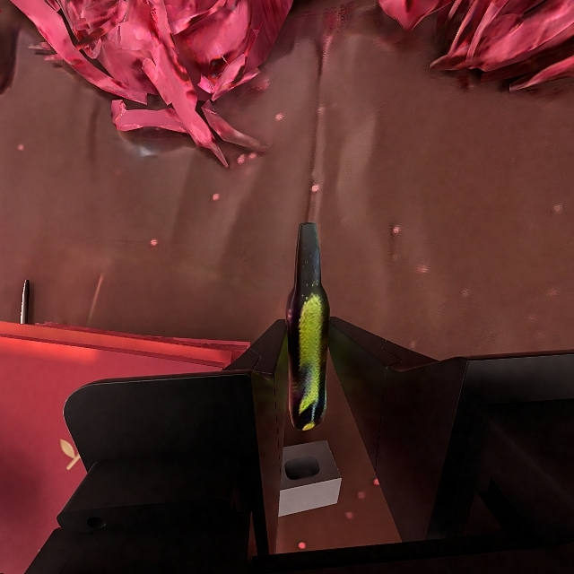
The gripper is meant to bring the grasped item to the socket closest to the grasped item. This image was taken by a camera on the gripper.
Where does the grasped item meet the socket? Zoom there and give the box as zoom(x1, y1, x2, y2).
zoom(220, 270, 450, 500)
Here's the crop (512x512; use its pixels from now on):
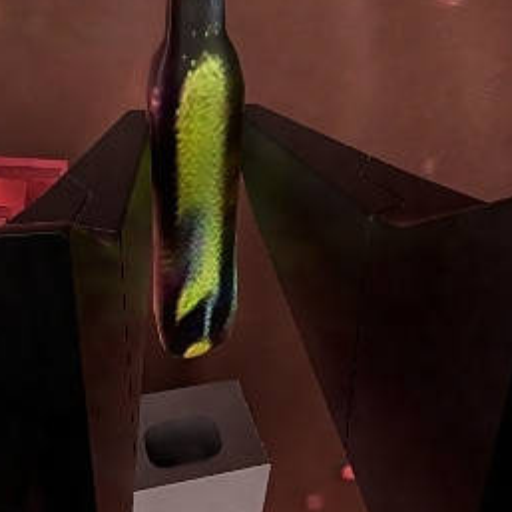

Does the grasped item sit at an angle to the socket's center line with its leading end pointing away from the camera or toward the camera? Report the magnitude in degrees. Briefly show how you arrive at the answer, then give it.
If it were straight, the grasped item would be seen about 41° from end-on
It's seen about 34° from end-on
Its back end leans 41 - 34 = 7° toward the camera, so its leading end points away from the camera
Answer: away, 7°

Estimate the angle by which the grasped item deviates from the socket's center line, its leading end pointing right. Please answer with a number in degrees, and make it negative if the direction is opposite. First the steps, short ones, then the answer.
Leading end at (194, 347)
50 mm back along its center line: (195, 192)
If it were straight, that would be at (213, 176)
The difference has a component of 15.6 px left
At about 4.7 px/mm, that's 15.6 / 4.7 = 3.3 mm
Its back end leans asin(3.3 / 50) = 4° that way, so its leading end points right
Answer: 4

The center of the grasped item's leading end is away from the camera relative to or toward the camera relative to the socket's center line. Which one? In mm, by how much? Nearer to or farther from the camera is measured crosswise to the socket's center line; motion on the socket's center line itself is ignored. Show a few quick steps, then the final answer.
Leading end at (194, 347), socket at (183, 440)
Gap along the axis ≈ 33.6 mm
Pushed straight in, it lands at (184, 441)
Its miss has a component of 1.0 px toward the camera
Scale that way ≈ 3.79 px/mm
Offset = 1.0 / 3.79 = 0.3 mm
Answer: toward, 0.3 mm
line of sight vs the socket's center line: 34°
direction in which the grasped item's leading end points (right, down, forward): [0.03, 0.90, 0.43]
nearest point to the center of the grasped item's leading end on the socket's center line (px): (192, 346)
